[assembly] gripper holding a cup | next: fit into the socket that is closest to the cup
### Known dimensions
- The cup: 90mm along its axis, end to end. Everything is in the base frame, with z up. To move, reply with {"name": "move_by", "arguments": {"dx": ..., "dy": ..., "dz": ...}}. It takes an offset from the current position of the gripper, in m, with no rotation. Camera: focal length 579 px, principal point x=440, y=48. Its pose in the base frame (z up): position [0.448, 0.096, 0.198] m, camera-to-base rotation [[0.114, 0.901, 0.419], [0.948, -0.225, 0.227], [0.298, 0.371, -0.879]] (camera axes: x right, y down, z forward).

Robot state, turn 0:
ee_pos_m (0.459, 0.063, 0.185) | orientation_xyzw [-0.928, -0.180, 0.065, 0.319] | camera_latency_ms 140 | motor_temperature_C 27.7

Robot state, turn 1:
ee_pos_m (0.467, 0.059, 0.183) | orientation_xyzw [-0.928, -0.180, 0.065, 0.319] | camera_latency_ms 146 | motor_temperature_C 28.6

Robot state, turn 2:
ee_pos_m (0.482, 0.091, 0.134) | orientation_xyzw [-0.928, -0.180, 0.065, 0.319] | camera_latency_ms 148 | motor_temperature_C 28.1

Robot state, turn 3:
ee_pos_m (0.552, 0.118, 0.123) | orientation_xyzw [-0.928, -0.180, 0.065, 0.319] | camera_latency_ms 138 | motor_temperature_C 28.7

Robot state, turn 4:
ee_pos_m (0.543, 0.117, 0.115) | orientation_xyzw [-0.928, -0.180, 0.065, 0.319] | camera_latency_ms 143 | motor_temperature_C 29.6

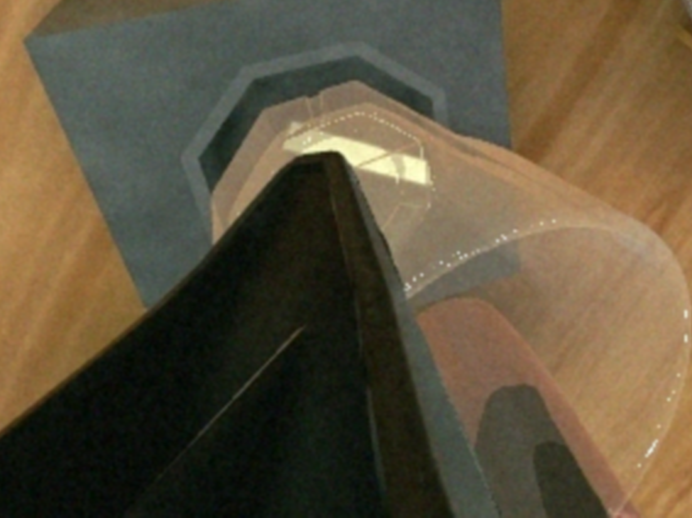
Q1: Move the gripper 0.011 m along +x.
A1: {"name": "move_by", "arguments": {"dx": 0.011, "dy": 0.000, "dz": 0.000}}

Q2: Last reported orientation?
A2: [-0.928, -0.180, 0.065, 0.319]

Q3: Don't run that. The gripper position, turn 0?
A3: (0.459, 0.063, 0.185)

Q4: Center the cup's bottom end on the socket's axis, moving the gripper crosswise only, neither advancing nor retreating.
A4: {"name": "move_by", "arguments": {"dx": -0.001, "dy": 0.000, "dz": 0.000}}
